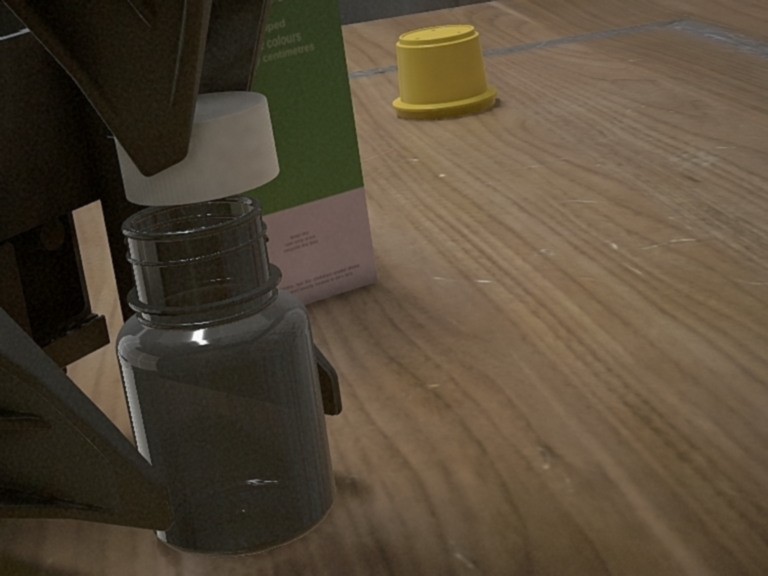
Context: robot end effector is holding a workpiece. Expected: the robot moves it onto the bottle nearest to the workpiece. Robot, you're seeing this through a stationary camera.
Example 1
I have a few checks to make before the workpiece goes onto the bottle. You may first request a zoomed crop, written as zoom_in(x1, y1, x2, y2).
zoom_in(60, 0, 350, 290)
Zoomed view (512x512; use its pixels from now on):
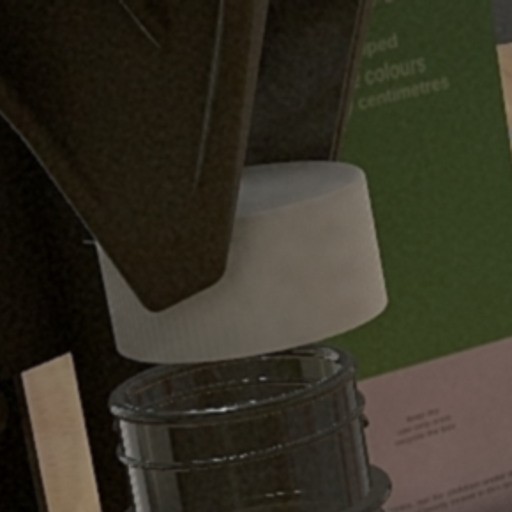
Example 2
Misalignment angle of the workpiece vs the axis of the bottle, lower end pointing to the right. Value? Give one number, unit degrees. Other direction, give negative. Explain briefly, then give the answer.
Lower end at (252, 324)
10 mm back along its center line: (239, 253)
If it were straight, that would be at (240, 253)
The difference has a component of 0.9 px to the left
At about 7.42 px/mm, that's 0.9 / 7.42 = 0.1 mm
Its back end leans asin(0.1 / 10) = 1° that way, so its lower end points to the right
=> 1
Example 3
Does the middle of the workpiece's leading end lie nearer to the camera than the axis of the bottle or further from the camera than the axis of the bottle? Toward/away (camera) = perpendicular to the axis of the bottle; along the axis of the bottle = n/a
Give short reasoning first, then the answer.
Lower end at (252, 324), bottle at (232, 375)
Gap along the axis ≈ 3.2 mm
Pushed straight on, it lands at (256, 346)
Its miss has a component of 24.6 px further from the camera
Scale that way ≈ 1.78 px/mm
Offset = 24.6 / 1.78 = 13.8 mm
=> Further
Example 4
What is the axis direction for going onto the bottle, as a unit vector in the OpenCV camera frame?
[0.13, 0.94, 0.31]
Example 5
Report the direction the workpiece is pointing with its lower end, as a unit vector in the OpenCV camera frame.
[0.15, 0.94, 0.30]
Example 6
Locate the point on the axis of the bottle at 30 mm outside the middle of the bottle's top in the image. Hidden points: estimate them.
(192, 152)
